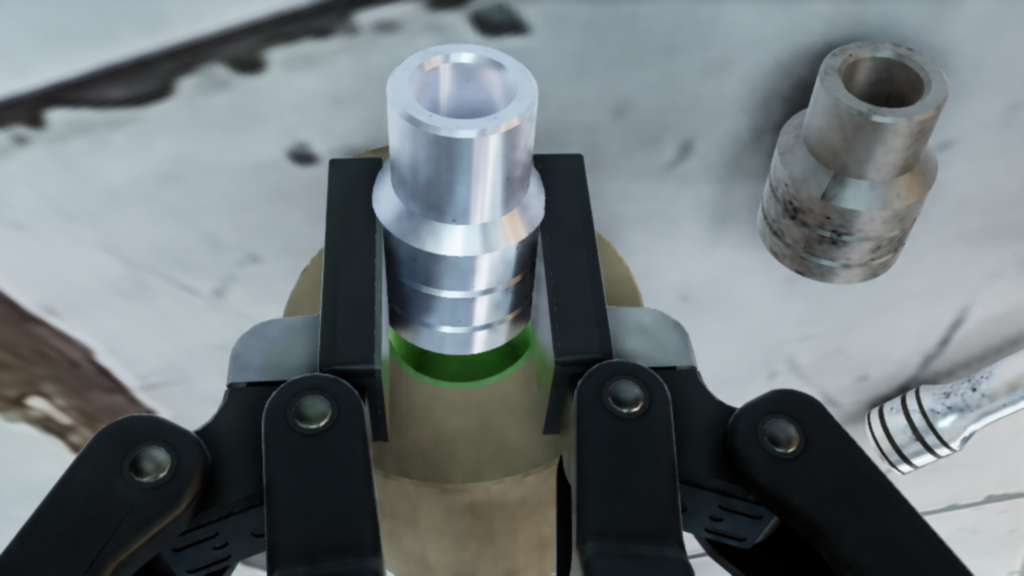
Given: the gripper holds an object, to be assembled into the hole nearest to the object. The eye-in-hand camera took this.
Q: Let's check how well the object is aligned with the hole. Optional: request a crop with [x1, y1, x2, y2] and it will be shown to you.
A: [290, 40, 760, 510]
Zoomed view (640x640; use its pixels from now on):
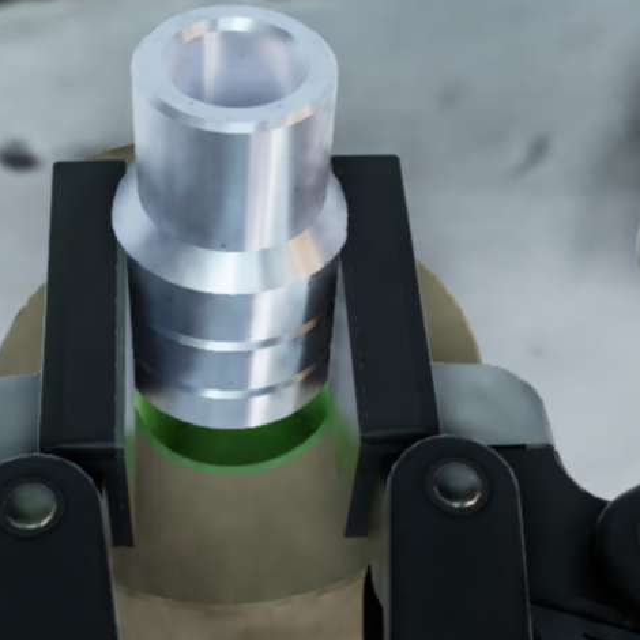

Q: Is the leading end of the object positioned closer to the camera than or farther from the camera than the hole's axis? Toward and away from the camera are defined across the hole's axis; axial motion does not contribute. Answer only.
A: closer

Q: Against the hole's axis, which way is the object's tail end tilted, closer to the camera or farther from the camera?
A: farther
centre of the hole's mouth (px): [235, 379]
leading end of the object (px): [228, 347]
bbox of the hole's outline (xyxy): [133, 300, 337, 466]
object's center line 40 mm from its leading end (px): [234, 79]
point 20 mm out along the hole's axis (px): [225, 280]
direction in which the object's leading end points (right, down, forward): [-0.06, 0.66, 0.75]

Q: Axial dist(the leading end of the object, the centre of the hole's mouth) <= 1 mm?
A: no
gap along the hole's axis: 12.6 mm
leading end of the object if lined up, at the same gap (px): [229, 319]
